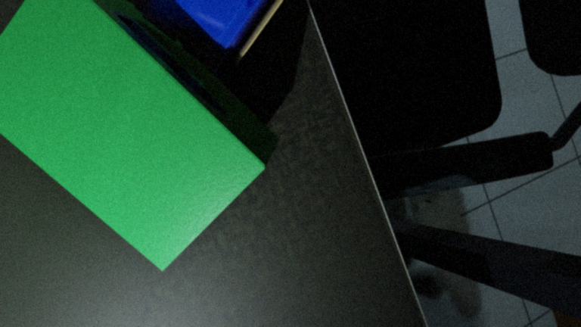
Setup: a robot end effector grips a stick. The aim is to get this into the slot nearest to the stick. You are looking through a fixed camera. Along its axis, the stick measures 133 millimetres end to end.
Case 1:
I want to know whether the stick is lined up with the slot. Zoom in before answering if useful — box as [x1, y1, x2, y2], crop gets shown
[60, 0, 280, 220]
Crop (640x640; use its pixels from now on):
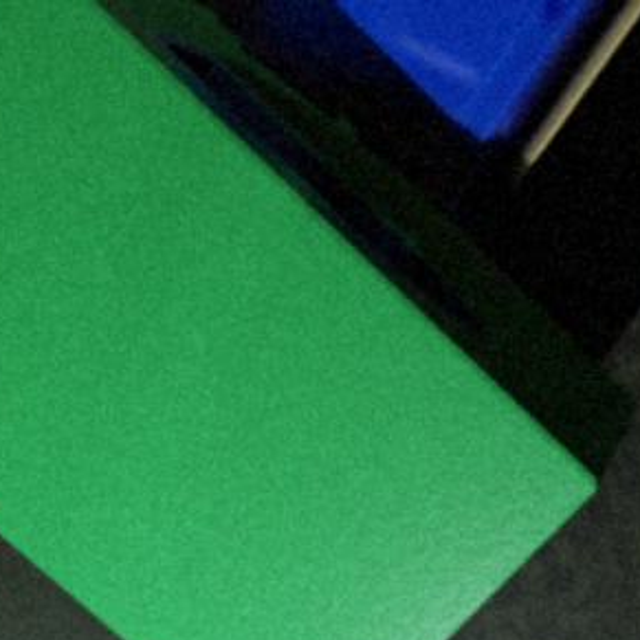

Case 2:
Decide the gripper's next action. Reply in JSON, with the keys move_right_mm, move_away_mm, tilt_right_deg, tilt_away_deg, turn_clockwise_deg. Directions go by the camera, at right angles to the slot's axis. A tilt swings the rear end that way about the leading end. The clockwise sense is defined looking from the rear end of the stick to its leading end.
{"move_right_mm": 2.5, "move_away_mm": -9.8, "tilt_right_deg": 6, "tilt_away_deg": -4, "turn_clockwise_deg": 0}
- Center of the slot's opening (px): [338, 195]
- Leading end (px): [352, 135]
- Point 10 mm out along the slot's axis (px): [405, 116]
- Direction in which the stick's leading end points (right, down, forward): [-0.62, 0.77, 0.16]
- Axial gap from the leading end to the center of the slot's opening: 3.7 mm
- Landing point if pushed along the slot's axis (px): [330, 162]
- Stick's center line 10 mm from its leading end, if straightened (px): [415, 61]
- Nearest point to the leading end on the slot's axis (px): [363, 166]
